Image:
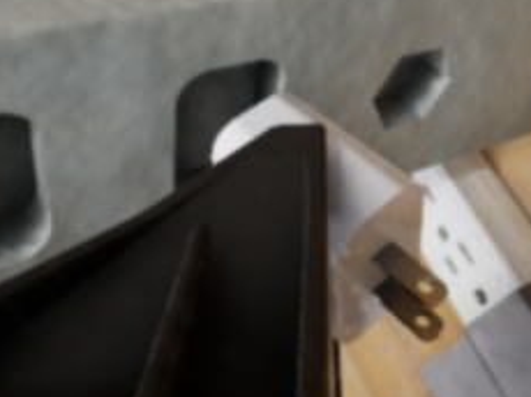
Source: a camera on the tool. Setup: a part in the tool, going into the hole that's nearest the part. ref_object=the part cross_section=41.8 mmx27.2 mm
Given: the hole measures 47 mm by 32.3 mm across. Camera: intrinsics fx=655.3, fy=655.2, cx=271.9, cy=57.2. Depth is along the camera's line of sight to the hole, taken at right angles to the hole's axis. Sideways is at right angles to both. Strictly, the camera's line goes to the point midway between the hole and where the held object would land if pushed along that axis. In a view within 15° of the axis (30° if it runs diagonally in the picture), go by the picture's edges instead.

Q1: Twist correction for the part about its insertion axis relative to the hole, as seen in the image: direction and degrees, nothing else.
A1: clockwise 13°
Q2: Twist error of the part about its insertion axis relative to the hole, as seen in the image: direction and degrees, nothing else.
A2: counterclockwise 13°
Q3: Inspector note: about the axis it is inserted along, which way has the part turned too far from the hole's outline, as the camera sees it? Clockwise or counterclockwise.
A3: counterclockwise
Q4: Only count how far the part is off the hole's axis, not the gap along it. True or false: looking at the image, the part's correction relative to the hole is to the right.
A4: False
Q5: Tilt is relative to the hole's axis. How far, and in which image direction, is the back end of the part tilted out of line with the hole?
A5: 10° to the right
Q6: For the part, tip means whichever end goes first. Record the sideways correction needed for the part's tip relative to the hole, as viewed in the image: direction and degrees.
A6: Right, 10°
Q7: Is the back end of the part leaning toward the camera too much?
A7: No
